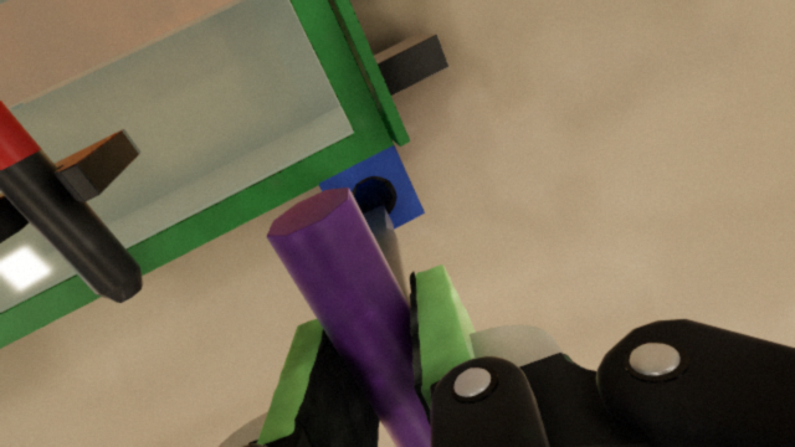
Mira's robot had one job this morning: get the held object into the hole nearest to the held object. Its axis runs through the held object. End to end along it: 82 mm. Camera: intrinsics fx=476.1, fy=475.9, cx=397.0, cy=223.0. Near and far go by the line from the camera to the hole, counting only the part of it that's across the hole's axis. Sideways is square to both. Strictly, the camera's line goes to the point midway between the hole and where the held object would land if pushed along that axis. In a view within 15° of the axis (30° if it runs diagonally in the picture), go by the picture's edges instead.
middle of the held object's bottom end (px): [377, 216]
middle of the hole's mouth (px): [373, 198]
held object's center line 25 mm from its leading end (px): [380, 248]
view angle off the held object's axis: 22°
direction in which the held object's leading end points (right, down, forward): [-0.07, -0.38, 0.92]
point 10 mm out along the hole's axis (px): [380, 209]
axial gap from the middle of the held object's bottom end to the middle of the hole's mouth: 2.5 mm
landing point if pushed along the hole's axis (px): [375, 214]
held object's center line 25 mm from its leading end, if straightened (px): [395, 247]
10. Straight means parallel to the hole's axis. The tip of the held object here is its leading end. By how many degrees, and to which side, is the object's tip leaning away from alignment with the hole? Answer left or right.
9 degrees, right
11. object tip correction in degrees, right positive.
-9
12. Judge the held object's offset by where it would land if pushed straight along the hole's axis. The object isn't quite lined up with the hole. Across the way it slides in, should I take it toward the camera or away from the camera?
toward
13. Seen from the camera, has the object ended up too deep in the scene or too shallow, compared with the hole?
Too deep
